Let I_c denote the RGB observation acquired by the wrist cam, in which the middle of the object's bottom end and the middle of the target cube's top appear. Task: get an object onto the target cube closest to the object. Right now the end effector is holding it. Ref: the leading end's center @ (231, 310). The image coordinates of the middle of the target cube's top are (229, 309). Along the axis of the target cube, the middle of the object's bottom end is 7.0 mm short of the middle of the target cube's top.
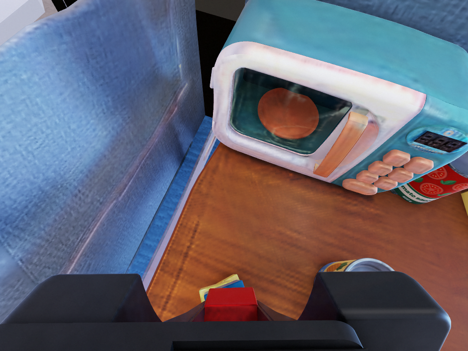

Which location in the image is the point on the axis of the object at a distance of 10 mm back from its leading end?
(231, 318)
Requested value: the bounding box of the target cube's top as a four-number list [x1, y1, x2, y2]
[203, 279, 257, 342]
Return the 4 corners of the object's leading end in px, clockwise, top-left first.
(208, 287), (253, 286), (254, 334), (208, 335)
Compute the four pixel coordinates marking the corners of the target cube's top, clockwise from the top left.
(203, 295), (241, 279), (257, 323), (216, 342)
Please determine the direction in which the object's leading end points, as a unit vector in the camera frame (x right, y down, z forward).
[-0.01, 0.14, 0.99]
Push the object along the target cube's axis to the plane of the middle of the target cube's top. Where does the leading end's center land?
(230, 309)
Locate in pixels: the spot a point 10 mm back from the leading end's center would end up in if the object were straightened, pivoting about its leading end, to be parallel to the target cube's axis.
(232, 313)
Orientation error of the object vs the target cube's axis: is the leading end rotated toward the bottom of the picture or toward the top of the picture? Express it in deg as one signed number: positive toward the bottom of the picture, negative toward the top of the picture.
-15
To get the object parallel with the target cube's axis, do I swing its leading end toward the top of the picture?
No
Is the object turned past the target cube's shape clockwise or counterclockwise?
clockwise
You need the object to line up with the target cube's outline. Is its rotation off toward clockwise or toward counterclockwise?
It's off toward clockwise.
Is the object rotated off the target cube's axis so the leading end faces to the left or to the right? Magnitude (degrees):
5 degrees right
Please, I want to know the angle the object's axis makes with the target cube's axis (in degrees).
16
